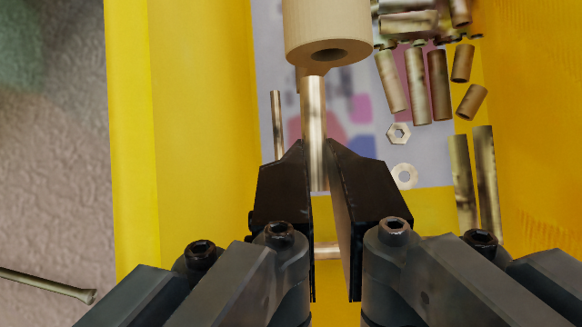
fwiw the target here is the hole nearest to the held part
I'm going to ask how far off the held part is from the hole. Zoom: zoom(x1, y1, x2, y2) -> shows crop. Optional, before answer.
zoom(240, 0, 430, 190)
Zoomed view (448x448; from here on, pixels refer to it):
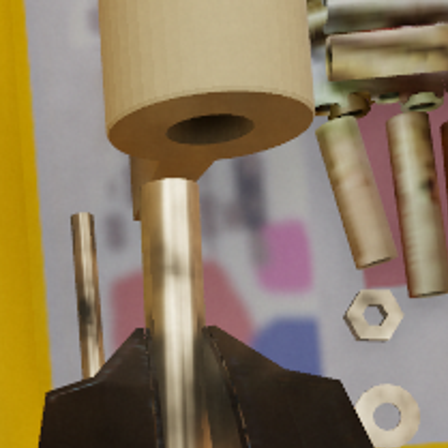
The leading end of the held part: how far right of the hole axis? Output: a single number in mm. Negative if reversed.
-6.5
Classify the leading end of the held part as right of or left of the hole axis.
left
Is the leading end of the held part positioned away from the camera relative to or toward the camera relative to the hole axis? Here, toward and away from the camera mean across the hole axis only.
toward
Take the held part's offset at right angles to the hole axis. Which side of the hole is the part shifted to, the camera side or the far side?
The camera side, 7.4 mm.
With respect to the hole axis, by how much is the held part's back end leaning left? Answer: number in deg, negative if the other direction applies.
1
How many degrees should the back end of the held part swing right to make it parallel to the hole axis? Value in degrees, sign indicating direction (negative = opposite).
1
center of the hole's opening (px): [209, 130]
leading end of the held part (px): [168, 187]
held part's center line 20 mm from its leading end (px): [175, 328]
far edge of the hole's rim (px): [209, 144]
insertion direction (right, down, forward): [-0.06, -1.00, 0.07]
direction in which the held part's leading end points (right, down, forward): [-0.04, -1.00, 0.08]
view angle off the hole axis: 71 deg
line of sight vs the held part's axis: 74 deg
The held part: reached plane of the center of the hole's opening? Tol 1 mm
no
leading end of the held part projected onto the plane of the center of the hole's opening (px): [163, 117]
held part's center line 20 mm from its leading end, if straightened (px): [178, 328]
